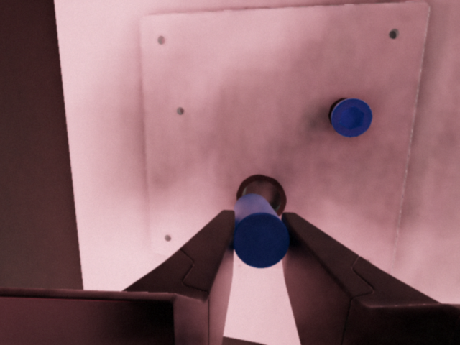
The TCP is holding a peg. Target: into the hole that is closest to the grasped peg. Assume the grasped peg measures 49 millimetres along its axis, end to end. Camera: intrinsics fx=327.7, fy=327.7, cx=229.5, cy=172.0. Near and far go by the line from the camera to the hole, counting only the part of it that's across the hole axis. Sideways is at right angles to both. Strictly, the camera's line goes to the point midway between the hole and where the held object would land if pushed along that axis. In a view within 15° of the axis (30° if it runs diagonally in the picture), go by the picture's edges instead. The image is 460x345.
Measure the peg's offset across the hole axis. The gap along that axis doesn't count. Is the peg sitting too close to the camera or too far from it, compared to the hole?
Too far
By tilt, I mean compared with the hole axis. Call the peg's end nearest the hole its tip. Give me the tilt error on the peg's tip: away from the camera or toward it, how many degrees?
Away from the camera, 15°
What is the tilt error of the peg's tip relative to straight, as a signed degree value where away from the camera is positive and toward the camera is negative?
+15°
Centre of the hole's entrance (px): (261, 199)
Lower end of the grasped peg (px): (251, 211)
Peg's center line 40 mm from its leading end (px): (258, 232)
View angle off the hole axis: 20 degrees
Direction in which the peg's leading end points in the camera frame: [0.02, -0.05, 1.00]
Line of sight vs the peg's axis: 10 degrees
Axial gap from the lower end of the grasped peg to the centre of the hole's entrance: 3.7 mm
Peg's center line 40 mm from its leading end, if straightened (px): (229, 253)
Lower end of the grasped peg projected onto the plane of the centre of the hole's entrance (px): (253, 208)
